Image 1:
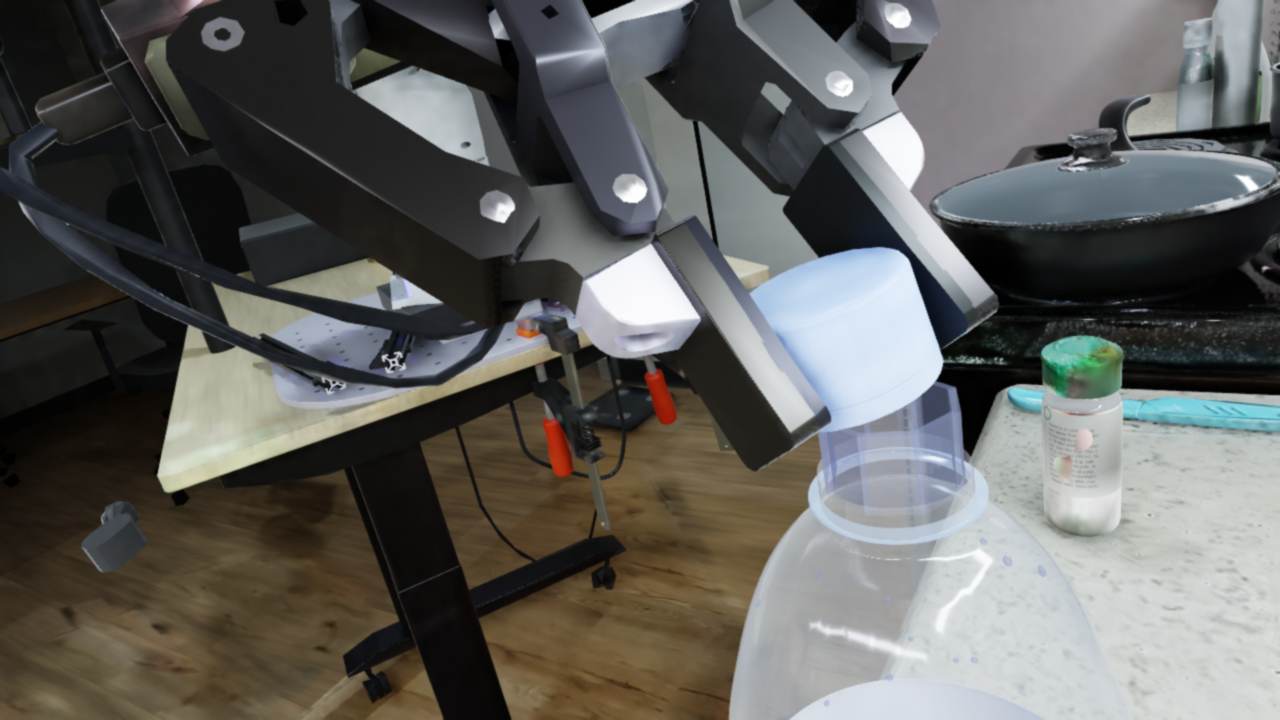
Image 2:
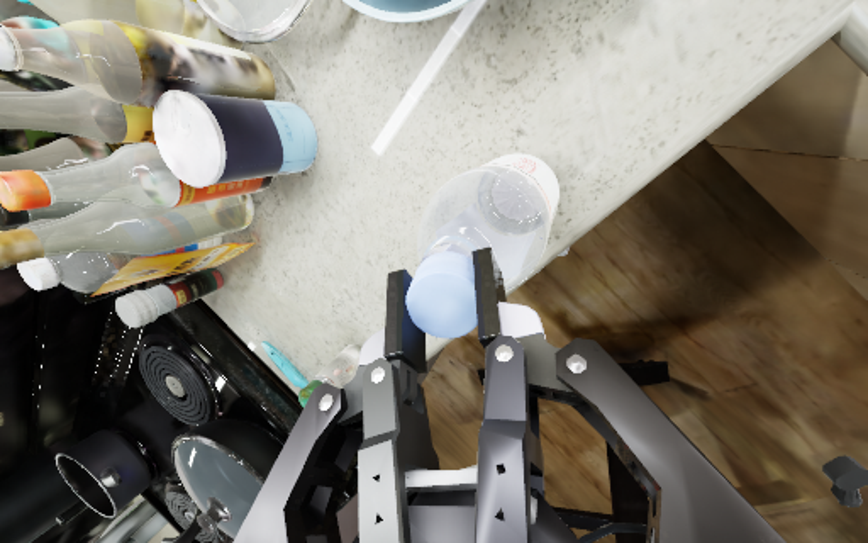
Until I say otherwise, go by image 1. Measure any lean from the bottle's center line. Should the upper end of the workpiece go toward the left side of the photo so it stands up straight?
No
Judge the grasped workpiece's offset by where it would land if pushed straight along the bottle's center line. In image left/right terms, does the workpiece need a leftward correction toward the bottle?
No
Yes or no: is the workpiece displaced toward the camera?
Yes
